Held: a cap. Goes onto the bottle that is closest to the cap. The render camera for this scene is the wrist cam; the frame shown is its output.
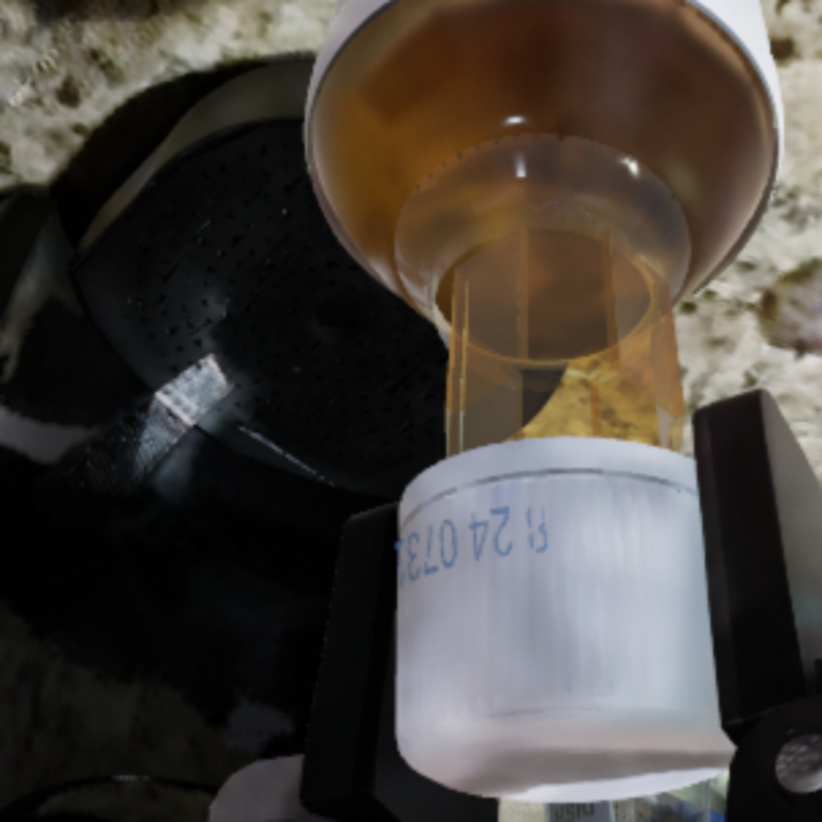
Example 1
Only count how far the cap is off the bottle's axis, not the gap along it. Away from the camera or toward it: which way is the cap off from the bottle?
toward

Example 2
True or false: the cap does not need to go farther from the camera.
False

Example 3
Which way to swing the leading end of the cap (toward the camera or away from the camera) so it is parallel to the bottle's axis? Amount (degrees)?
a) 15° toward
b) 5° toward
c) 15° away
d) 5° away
c

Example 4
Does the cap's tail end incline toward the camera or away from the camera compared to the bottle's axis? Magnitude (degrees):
15° away

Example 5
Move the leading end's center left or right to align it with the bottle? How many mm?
0.1 mm right

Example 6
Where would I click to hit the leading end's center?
(565, 513)

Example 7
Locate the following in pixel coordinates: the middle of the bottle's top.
(564, 446)

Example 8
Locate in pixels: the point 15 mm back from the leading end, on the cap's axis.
(571, 662)

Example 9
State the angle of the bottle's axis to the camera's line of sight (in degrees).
46

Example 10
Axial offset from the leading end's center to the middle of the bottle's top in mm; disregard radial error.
13.7 mm

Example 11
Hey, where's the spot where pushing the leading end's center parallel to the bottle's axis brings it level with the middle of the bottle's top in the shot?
(562, 412)

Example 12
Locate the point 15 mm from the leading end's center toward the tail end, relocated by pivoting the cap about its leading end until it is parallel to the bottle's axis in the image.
(568, 641)

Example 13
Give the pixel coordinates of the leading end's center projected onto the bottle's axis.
(566, 547)

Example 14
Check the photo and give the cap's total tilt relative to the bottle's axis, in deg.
15
